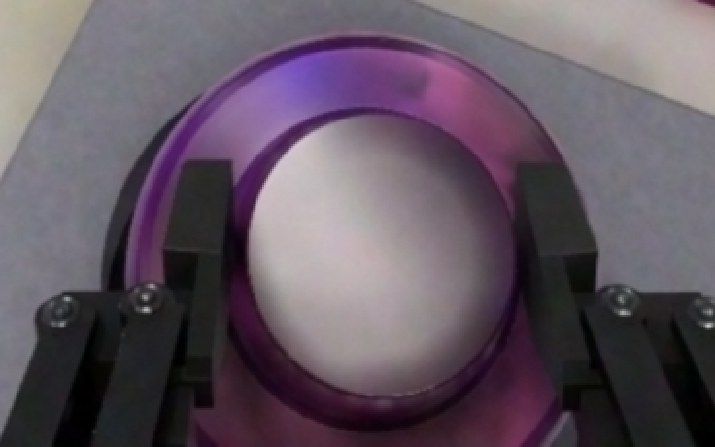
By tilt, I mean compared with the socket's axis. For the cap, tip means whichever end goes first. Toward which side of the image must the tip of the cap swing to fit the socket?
Left
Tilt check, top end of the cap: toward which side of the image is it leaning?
Left
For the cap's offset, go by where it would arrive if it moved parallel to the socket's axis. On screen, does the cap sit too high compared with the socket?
No
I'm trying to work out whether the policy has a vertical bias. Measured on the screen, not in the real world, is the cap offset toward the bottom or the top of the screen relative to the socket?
Bottom
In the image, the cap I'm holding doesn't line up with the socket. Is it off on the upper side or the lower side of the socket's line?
lower
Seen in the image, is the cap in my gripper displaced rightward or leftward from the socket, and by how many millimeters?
Rightward, 4.1 mm
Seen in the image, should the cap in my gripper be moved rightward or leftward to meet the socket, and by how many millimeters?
Leftward, 4.1 mm
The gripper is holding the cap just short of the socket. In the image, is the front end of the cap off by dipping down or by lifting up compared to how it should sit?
up
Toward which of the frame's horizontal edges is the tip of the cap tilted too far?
Toward the top edge
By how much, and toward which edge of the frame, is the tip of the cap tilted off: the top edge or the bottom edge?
10° toward the top edge
